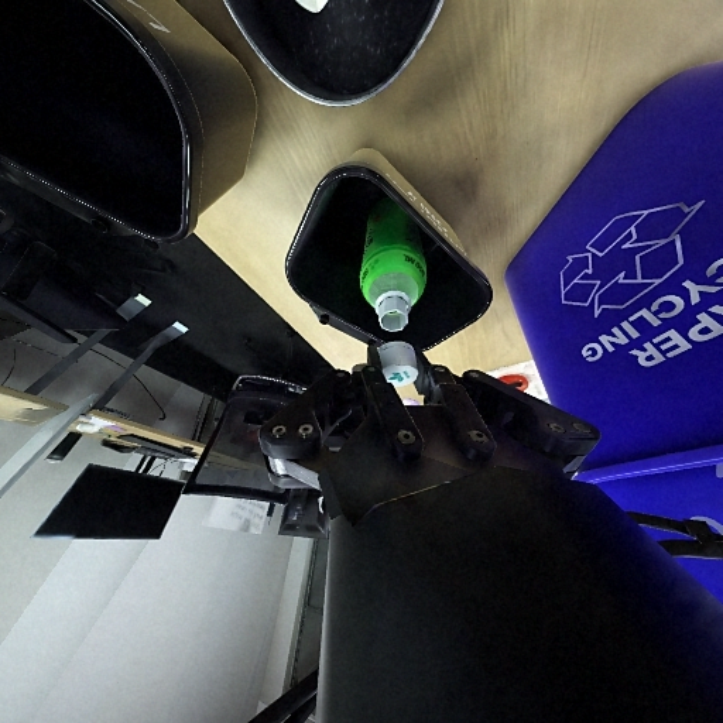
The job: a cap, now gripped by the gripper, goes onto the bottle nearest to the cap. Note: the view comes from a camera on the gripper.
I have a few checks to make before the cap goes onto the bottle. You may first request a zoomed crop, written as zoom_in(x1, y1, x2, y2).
zoom_in(310, 270, 460, 420)
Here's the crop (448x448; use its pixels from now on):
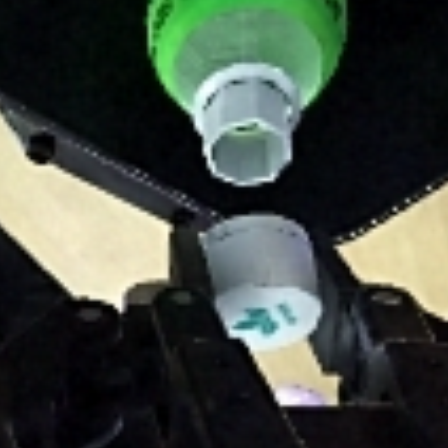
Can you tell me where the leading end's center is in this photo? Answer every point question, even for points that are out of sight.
(250, 252)
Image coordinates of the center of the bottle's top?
(247, 154)
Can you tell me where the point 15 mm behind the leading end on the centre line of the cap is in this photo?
(257, 301)
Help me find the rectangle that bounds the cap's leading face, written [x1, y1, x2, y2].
[192, 213, 309, 286]
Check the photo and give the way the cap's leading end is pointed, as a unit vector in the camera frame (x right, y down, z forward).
[-0.02, -0.80, 0.60]
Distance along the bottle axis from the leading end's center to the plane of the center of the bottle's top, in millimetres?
30.9 mm
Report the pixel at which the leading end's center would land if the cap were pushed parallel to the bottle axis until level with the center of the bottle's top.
(248, 168)
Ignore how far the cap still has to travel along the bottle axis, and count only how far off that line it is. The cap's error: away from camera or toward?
Away from the camera.
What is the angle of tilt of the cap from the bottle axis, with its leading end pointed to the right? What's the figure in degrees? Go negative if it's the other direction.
-5.5
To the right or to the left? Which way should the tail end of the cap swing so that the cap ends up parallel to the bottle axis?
left
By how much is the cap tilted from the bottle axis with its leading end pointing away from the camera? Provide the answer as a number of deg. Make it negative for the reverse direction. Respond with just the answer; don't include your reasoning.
-1.6
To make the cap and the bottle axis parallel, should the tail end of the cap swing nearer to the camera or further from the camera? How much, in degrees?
1.6 degrees nearer
